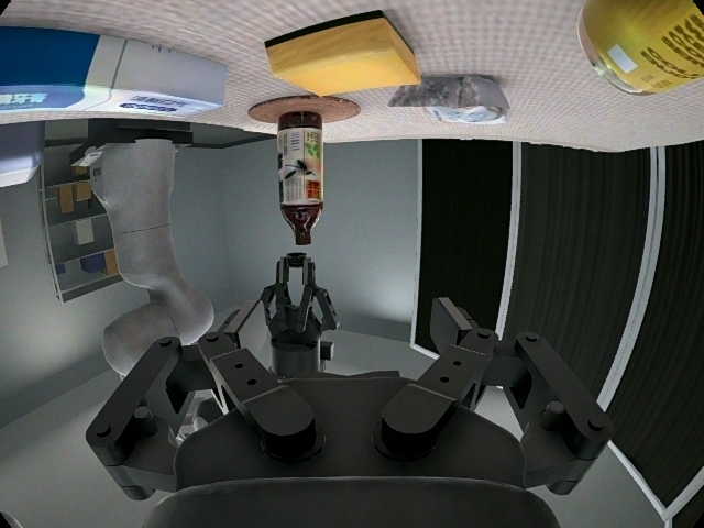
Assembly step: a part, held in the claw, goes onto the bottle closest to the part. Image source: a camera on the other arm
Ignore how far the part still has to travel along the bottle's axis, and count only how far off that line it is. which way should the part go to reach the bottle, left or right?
right
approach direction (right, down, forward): [-0.01, -0.96, -0.27]
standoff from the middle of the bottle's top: 14.3 mm
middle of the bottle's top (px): (303, 243)
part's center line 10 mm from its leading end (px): (296, 261)
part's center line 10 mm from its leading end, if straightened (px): (296, 260)
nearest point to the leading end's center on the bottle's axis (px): (303, 253)
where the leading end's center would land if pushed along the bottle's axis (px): (295, 244)
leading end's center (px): (296, 254)
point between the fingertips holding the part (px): (295, 262)
